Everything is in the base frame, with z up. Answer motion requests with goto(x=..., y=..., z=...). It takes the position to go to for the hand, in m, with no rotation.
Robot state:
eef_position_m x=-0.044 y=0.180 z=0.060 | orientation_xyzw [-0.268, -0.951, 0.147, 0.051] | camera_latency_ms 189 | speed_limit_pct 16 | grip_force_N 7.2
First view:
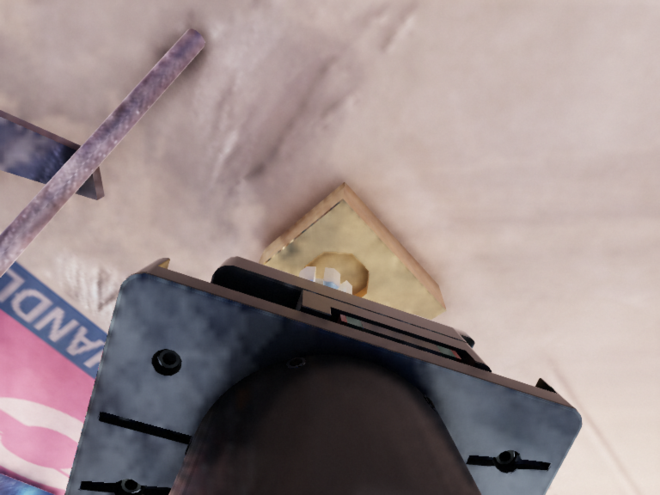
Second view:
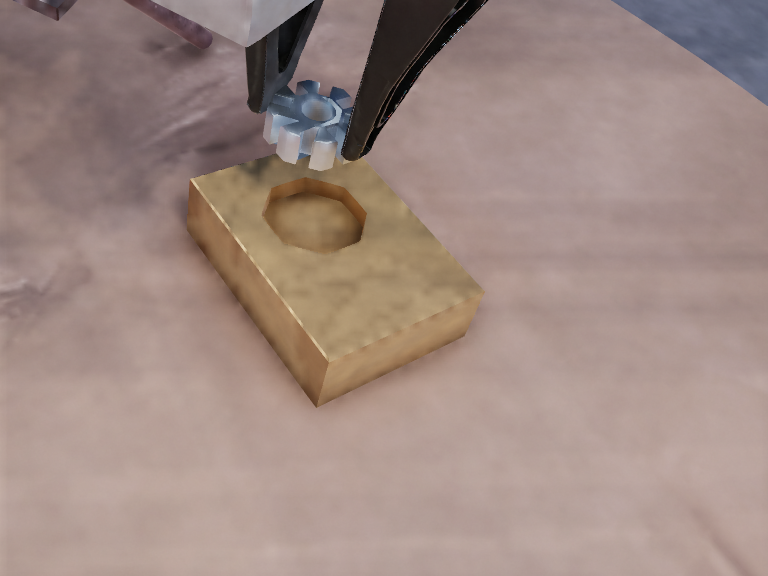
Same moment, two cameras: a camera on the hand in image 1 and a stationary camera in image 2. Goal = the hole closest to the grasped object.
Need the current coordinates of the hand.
x=-0.044 y=0.180 z=0.060
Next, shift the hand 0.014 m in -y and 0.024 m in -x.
goto(x=-0.068, y=0.166, z=0.060)
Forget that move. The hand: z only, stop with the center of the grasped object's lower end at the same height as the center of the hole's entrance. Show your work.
Now at x=-0.044 y=0.180 z=0.060
Move by x=0.000 y=0.000 z=-0.025
x: -0.044 + 0.000 = -0.044
y: 0.180 + 0.000 = 0.180
z: 0.060 - 0.025 = 0.035
Answer: goto(x=-0.044, y=0.180, z=0.035)
